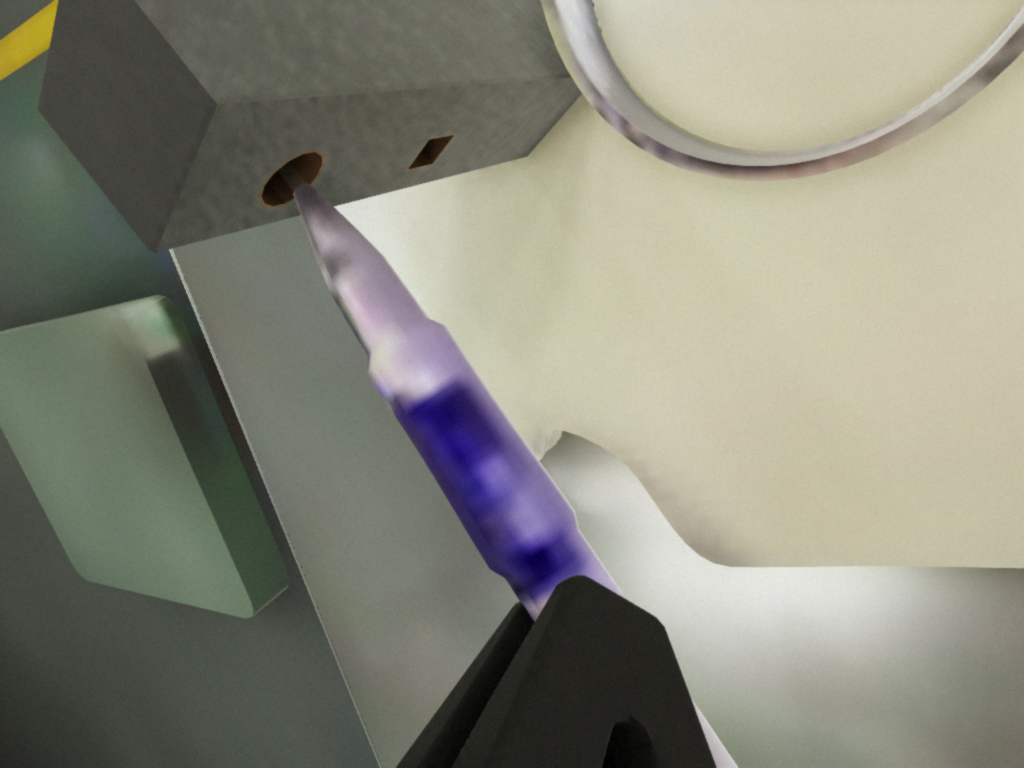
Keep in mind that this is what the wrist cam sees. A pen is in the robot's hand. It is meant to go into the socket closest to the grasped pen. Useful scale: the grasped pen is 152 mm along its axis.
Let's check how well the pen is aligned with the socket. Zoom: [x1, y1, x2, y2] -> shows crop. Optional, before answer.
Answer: [180, 70, 520, 410]
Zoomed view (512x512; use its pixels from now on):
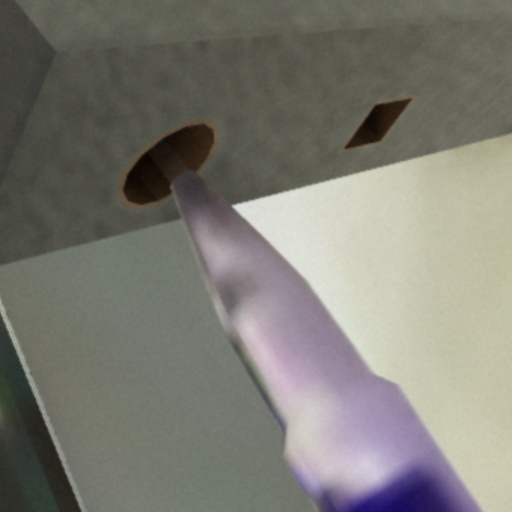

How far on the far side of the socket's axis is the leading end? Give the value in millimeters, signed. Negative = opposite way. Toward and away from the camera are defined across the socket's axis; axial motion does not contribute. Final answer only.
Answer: 0

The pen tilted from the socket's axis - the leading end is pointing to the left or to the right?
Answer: right

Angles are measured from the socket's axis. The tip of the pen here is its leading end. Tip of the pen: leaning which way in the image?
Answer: Right

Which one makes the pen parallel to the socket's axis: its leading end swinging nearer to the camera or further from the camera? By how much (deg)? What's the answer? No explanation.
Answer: nearer, 5 deg
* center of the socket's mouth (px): [171, 165]
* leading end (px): [183, 181]
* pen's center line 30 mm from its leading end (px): [369, 458]
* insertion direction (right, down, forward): [-0.62, -0.78, 0.01]
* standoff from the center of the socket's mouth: 2 mm
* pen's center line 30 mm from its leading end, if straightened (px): [394, 446]
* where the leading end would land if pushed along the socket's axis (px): [170, 165]
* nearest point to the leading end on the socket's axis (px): [184, 181]
